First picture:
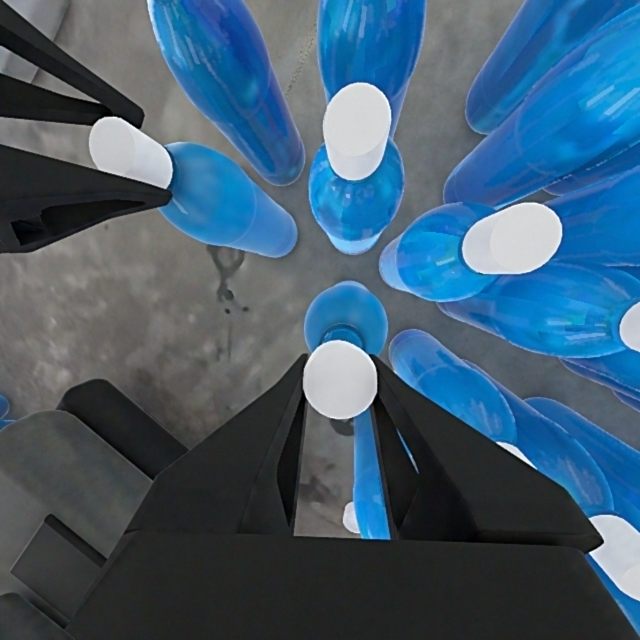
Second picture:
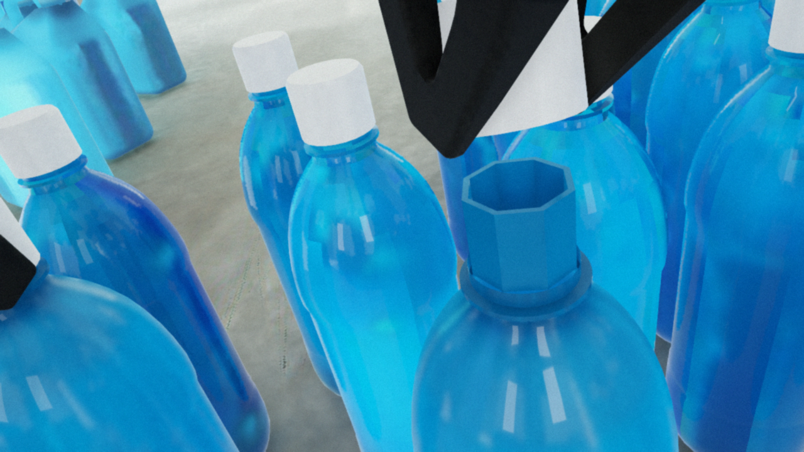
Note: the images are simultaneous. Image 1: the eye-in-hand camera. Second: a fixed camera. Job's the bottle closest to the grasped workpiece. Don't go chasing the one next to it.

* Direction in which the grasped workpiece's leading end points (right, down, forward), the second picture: [0.21, 0.93, 0.30]
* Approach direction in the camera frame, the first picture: [0.14, -0.19, 0.97]
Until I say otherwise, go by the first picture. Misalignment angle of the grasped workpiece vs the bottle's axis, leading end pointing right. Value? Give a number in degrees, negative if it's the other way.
-4
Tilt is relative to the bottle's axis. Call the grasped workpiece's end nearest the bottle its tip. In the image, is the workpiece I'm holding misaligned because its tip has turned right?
No
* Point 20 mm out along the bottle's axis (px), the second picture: (508, 96)
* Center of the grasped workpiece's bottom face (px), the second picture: (508, 119)
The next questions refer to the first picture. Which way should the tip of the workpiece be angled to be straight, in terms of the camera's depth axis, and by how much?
Toward the camera, 14°
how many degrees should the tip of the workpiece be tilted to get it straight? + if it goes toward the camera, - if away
+14°
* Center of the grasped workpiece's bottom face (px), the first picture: (337, 370)
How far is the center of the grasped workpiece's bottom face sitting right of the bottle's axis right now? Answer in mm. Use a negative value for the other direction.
0
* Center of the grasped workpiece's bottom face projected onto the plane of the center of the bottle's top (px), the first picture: (339, 359)
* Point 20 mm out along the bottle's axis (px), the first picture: (337, 375)
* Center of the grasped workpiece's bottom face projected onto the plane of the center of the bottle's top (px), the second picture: (514, 184)
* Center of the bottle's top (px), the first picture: (340, 360)
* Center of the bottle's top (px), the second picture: (516, 183)
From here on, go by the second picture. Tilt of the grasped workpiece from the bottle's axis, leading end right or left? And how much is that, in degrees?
Right, 4 degrees
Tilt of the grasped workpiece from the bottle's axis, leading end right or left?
Right
